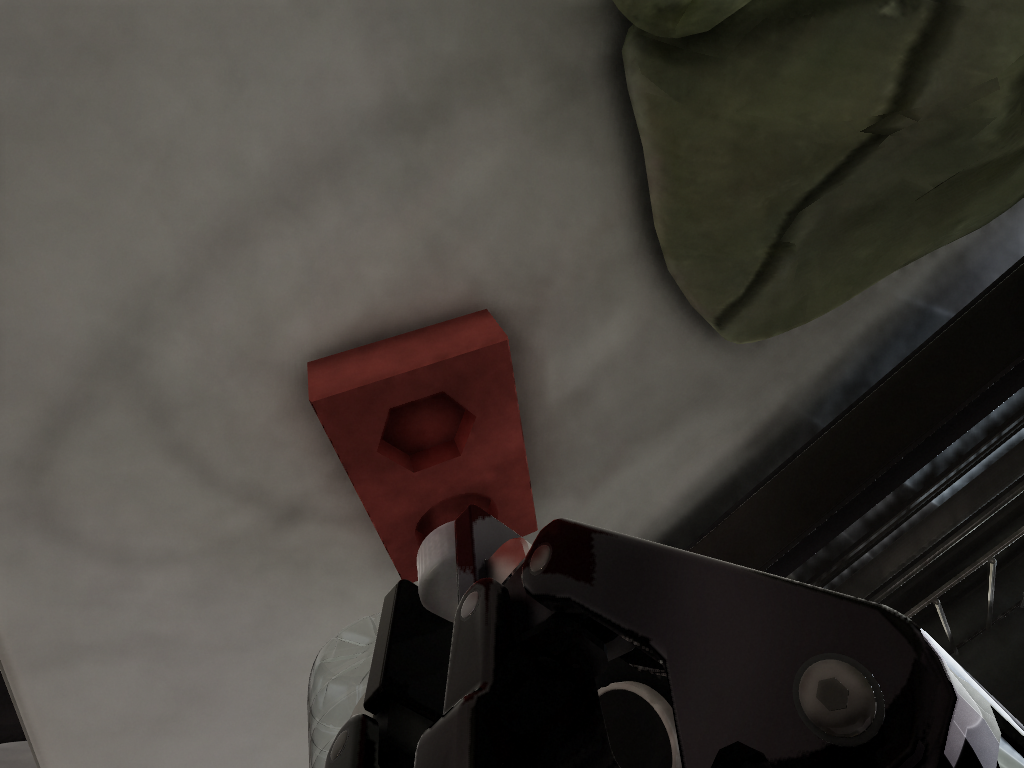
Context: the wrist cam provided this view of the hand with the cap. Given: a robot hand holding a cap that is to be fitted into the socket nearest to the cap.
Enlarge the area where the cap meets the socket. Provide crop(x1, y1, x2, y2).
crop(360, 440, 530, 610)
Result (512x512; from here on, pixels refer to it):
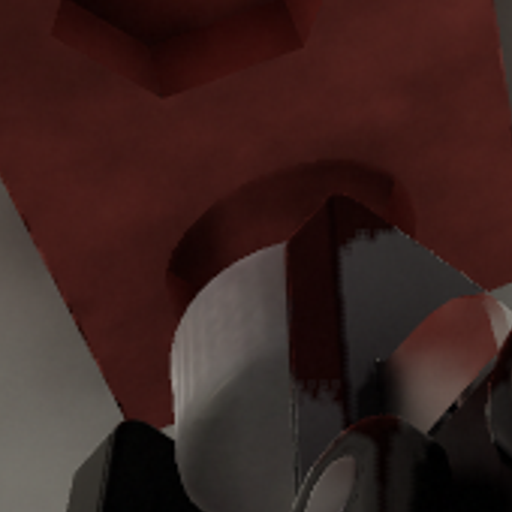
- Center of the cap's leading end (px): (309,351)
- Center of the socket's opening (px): (294,255)
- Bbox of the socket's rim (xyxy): [165, 160, 415, 344]
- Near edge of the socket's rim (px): (266,173)
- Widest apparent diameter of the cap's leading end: 276 px
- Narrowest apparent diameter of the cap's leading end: 215 px
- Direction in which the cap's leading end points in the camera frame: [-0.20, -0.36, 0.91]
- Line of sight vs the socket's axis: 52°
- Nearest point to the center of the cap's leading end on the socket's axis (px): (335,371)
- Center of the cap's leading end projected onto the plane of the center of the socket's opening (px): (269,234)
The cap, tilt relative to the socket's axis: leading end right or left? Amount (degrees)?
Right, 7°
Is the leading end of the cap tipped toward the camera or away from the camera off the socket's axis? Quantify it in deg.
Away, 15°
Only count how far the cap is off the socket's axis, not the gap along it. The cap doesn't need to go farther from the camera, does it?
Yes, it does.
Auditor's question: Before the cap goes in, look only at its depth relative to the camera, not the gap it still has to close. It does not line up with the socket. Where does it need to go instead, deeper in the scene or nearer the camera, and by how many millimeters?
Deeper in the scene, 5 mm
